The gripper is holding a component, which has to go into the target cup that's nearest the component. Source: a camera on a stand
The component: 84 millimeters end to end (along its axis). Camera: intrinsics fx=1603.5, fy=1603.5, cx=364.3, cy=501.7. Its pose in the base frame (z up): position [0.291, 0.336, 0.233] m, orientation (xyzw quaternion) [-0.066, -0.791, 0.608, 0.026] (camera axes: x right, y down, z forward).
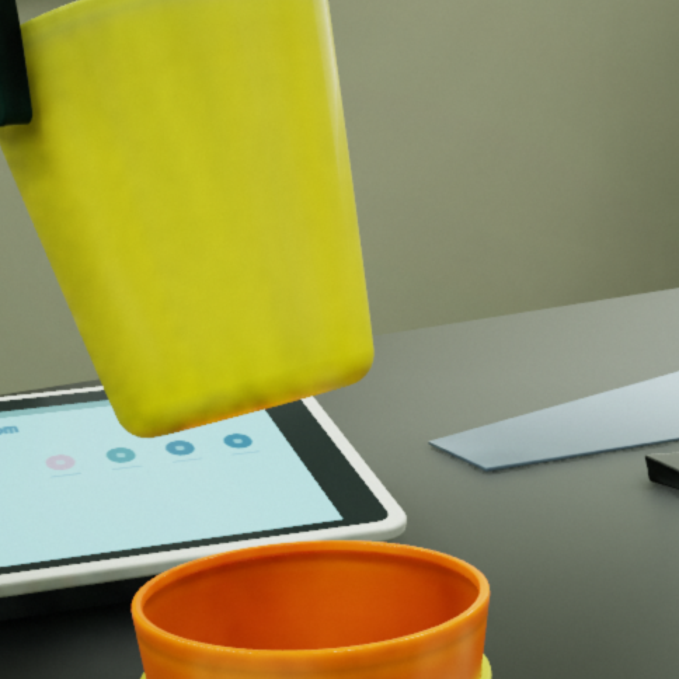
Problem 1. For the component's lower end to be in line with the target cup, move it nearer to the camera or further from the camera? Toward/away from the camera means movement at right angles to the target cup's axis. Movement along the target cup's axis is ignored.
nearer
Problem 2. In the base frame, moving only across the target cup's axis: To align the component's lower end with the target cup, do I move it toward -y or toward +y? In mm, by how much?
+y, 11 mm
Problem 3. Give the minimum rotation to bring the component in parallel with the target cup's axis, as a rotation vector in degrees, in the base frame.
[-13, -11, 0]
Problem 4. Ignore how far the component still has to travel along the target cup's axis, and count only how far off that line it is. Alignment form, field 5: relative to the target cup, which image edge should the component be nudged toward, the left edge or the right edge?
Right edge
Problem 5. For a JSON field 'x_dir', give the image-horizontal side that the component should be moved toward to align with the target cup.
right
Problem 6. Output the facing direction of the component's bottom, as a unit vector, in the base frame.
[-0.19, 0.22, -0.96]
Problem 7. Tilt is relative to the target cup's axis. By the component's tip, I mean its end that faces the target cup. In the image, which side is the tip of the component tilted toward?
Right
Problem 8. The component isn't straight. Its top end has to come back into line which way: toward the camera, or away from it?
toward
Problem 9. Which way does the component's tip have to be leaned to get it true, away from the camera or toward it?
Away
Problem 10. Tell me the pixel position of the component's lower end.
(253, 411)
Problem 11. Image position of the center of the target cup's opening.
(310, 590)
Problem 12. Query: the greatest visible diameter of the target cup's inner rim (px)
337 px
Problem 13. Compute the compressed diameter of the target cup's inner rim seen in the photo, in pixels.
106 px
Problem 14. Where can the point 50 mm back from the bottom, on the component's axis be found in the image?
(192, 186)
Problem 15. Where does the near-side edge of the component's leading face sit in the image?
(245, 411)
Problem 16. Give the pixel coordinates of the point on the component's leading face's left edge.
(136, 442)
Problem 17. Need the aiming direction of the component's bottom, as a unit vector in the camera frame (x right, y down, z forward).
[0.26, 0.96, 0.06]
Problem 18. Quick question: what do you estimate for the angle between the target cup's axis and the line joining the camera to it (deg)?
72°
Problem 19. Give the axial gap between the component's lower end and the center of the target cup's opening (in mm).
38 mm
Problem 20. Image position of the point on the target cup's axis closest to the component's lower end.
(302, 418)
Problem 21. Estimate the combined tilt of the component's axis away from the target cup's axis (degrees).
17°
